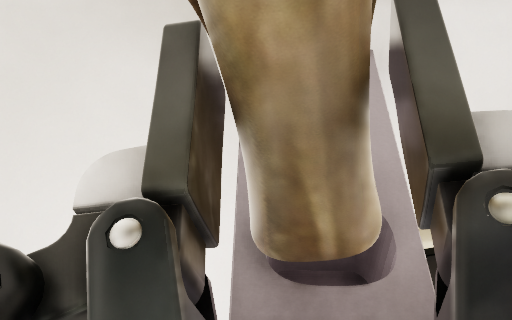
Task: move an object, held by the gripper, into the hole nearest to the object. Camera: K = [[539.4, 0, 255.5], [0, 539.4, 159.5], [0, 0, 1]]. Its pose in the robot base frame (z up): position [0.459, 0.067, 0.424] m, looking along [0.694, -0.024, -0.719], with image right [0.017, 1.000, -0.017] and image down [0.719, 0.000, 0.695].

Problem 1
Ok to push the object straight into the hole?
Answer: No. Swing the object's tail end 7 degrees to the right and 11 degrees further from the camera, pivoting on its leading end. Move the object 0.4 cm to the right. Then slide it straight in.
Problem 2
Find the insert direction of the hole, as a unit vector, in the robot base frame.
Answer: [1.00, -0.01, 0.00]
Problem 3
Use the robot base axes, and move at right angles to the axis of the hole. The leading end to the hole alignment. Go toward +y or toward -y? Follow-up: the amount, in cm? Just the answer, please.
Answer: +y, 0.4 cm
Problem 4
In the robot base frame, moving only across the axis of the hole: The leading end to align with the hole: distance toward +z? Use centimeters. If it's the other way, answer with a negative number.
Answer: 0.0
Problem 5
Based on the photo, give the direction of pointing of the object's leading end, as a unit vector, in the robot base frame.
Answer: [0.98, 0.14, -0.16]
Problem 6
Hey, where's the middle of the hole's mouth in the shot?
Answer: (329, 240)
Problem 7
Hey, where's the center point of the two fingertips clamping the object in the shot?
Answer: (300, 42)
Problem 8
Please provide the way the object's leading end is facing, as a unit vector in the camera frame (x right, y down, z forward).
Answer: [0.15, 0.59, 0.79]
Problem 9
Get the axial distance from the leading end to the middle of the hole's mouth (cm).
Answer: 0.9 cm
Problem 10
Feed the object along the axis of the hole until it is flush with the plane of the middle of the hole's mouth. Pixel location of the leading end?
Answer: (312, 239)
